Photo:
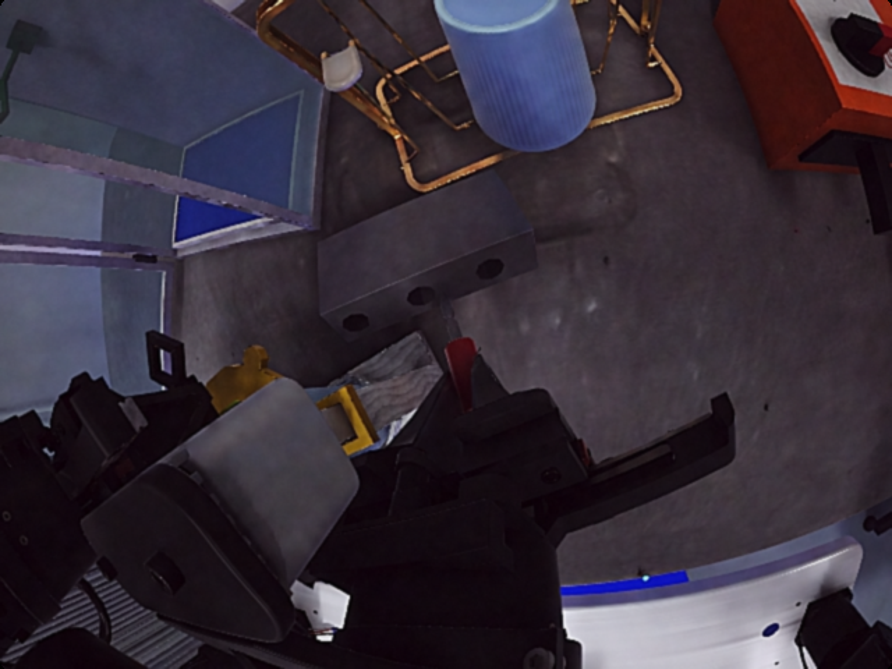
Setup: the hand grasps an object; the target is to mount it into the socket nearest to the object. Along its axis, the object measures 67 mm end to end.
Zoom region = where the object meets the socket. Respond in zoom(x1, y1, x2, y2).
zoom(360, 270, 500, 410)
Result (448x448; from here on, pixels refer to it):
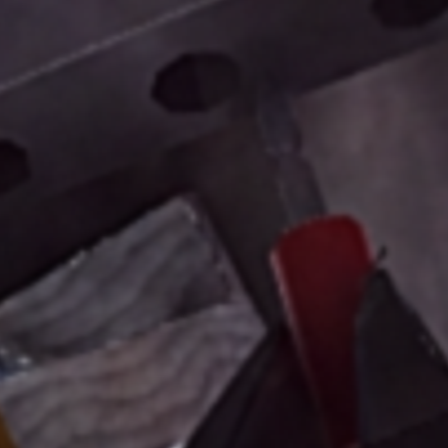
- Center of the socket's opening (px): (196, 83)
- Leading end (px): (264, 73)
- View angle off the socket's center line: 50°
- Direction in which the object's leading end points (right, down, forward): [-0.26, -0.85, 0.47]
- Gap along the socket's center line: 2.6 mm
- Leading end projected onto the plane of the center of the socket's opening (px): (260, 61)
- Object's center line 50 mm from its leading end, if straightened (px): (347, 328)
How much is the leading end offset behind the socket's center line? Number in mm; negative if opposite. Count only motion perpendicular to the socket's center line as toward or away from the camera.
-0.4
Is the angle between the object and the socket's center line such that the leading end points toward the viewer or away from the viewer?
Toward
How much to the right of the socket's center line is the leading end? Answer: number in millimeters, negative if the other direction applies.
11.4
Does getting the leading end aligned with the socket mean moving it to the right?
No
